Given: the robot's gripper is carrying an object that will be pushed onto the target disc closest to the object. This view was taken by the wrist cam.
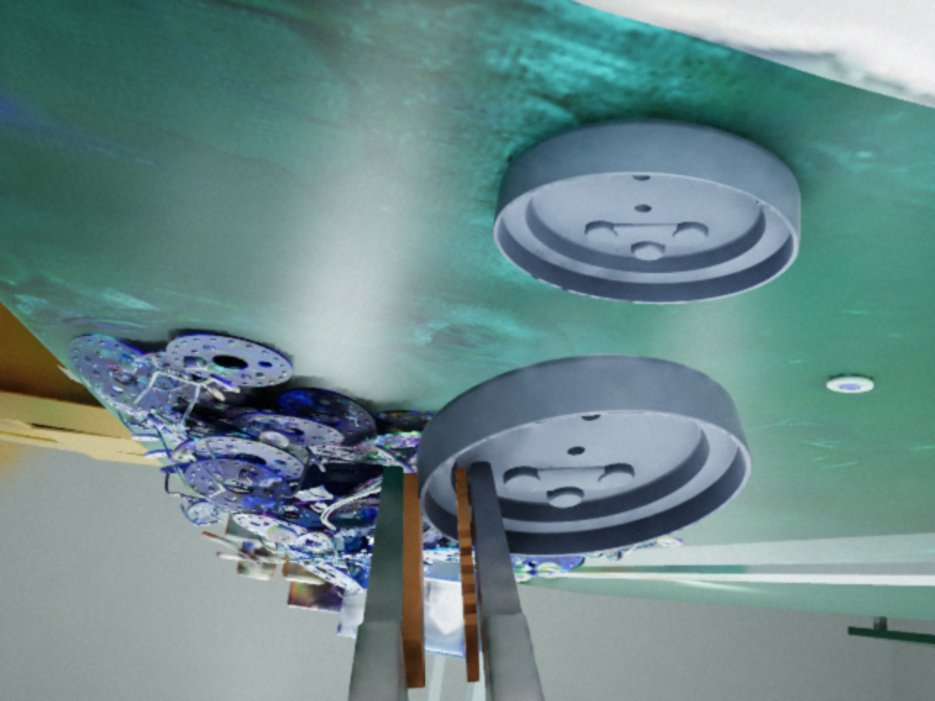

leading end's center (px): [573, 436]
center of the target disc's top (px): [639, 249]
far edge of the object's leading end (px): [580, 498]
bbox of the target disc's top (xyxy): [492, 172, 799, 304]
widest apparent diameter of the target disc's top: 307 px
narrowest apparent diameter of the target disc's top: 131 px
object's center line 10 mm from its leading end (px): [581, 480]
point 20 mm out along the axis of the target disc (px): [631, 336]
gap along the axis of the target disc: 42.3 mm
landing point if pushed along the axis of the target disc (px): [593, 246]
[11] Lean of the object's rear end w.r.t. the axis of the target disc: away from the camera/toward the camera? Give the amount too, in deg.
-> 17 deg toward
